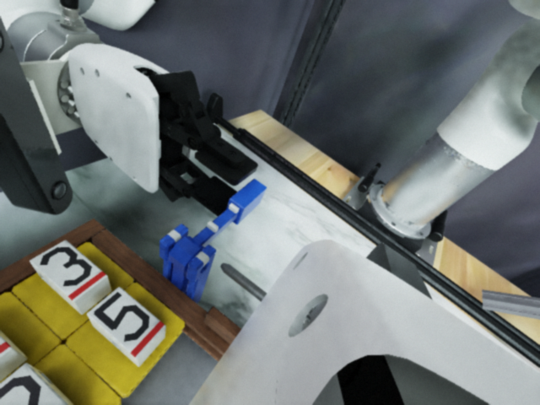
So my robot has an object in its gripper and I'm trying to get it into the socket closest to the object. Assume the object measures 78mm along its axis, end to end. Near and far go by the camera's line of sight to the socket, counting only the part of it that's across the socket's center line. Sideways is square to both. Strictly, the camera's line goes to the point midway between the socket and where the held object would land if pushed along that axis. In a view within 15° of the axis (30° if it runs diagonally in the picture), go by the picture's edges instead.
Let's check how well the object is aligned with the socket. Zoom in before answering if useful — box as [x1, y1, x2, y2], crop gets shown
[170, 220, 270, 320]
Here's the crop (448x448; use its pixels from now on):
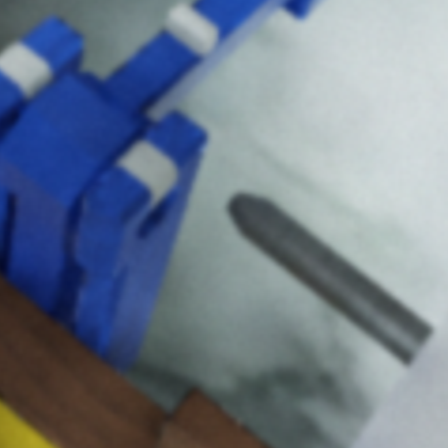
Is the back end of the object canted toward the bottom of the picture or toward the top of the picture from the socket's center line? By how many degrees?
0°
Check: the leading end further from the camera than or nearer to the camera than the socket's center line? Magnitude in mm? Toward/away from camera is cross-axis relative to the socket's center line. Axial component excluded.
Can't tell exactly from this view: probably between 10.0 mm nearer and 1.0 mm further. I'd look again from closer, or from another side.
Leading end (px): x=232, y=199
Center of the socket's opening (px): x=156, y=213
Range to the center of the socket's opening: 16.9 cm
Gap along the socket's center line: 7.9 mm
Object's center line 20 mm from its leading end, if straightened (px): x=346, y=289
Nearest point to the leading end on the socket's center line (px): x=199, y=248
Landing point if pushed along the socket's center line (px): x=188, y=164
